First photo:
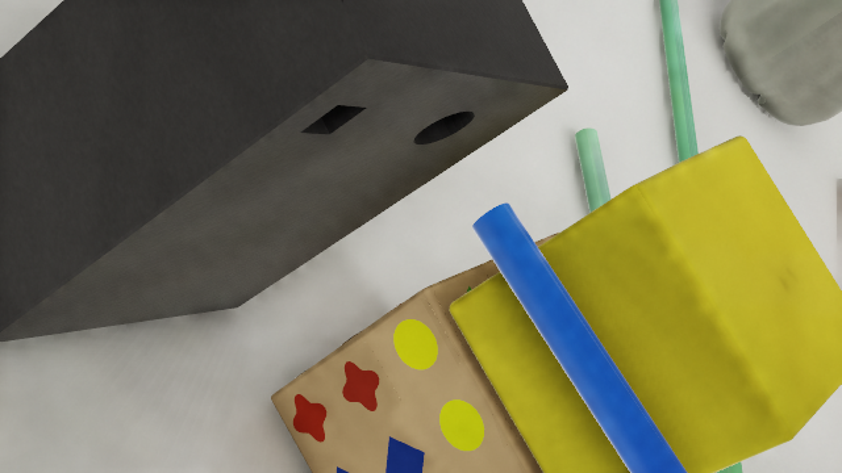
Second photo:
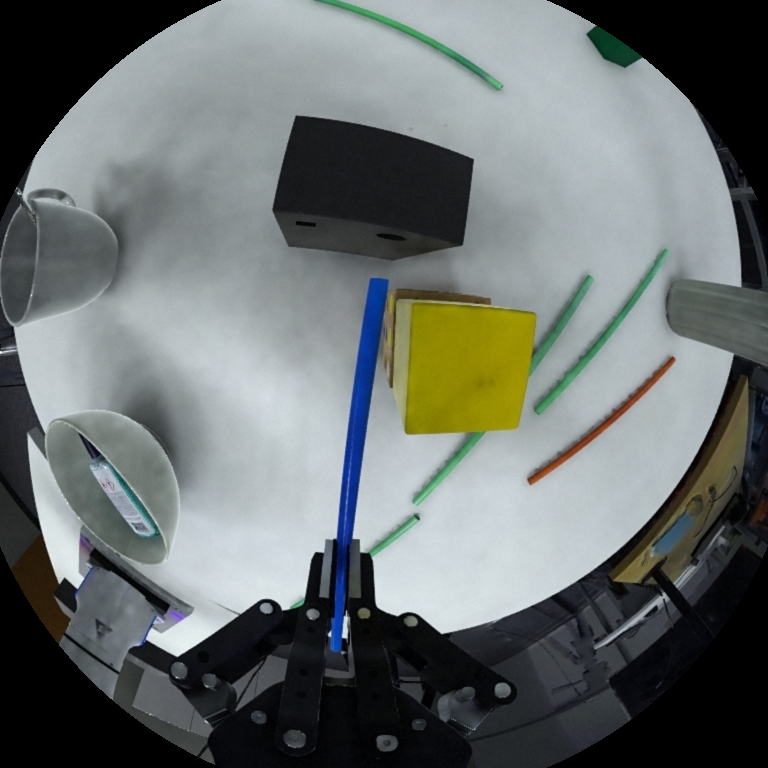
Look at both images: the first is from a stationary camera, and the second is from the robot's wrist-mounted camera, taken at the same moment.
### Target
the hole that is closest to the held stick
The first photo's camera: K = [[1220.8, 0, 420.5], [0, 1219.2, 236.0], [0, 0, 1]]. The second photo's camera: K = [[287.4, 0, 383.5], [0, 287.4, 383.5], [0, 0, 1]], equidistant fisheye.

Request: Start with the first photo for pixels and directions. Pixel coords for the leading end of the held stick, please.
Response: (489, 214)

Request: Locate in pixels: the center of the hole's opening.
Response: (444, 128)

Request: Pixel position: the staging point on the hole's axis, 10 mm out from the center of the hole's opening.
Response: (468, 176)

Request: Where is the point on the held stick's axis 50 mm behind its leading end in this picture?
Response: (655, 463)

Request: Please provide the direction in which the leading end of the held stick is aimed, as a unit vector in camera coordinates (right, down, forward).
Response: [-0.51, -0.81, 0.29]

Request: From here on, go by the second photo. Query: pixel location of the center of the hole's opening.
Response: (391, 237)

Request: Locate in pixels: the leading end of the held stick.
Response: (379, 279)

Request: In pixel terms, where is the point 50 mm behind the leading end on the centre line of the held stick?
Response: (362, 400)

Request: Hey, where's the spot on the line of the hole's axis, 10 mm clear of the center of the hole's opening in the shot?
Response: (387, 260)

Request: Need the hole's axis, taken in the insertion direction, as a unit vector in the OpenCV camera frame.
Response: [0.15, -0.94, -0.30]

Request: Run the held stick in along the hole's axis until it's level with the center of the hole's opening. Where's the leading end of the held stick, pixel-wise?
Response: (386, 235)

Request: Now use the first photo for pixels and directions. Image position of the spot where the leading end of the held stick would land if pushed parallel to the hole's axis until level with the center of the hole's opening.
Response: (443, 123)

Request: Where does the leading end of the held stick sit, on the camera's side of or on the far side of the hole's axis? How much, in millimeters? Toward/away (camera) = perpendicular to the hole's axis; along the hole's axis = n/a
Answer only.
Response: Camera's side, 3.1 mm

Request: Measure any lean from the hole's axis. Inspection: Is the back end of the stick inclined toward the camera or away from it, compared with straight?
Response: The back end is inclined 5° toward the camera.

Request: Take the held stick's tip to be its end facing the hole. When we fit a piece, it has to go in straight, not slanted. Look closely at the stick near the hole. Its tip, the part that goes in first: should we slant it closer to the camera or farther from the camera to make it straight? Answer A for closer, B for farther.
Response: A

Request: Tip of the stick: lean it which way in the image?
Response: Right

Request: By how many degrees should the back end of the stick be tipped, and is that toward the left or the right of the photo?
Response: 6°, toward the left.

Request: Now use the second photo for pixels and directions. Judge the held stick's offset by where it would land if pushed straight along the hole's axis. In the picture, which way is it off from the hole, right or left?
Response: left

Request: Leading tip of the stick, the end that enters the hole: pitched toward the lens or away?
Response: Away

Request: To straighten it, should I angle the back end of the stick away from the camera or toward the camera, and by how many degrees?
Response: Away from the camera, 8 degrees
